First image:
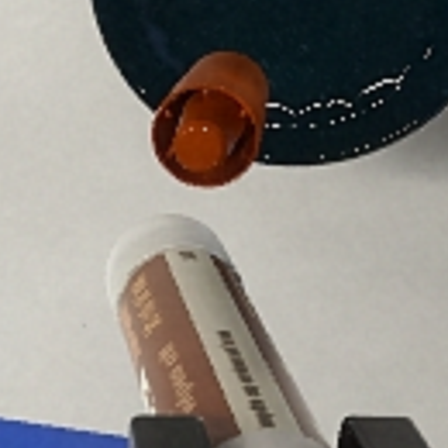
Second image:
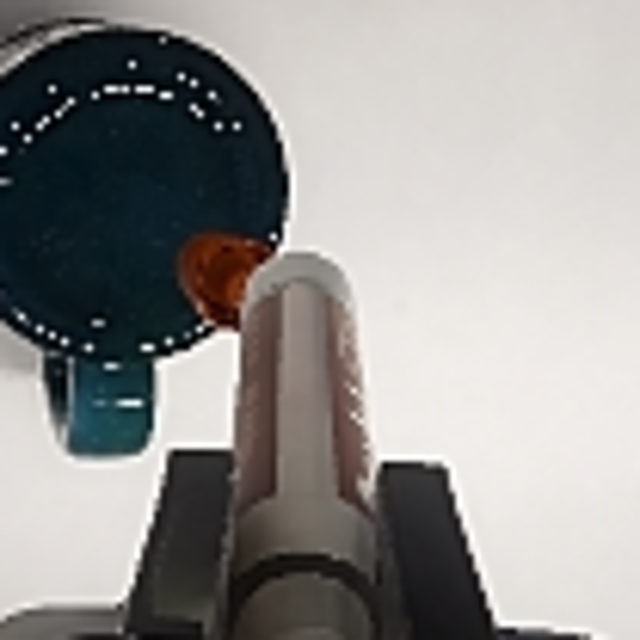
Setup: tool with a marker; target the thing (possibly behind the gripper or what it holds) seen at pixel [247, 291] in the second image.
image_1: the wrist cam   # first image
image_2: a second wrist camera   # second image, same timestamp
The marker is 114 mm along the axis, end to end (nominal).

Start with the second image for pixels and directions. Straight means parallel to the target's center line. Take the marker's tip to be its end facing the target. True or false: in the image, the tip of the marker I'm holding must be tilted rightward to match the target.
False
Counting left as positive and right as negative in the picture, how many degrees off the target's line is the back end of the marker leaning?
17°
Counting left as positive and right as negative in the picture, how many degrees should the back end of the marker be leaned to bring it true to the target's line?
-17°
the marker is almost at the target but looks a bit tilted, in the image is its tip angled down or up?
its tip is angled up.
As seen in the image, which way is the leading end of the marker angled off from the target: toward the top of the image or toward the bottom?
top
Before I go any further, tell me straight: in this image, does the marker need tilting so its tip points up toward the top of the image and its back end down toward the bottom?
No
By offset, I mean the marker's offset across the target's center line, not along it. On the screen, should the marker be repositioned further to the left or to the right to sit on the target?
It should be repositioned further to the right.
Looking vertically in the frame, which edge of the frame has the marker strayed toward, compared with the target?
The top edge
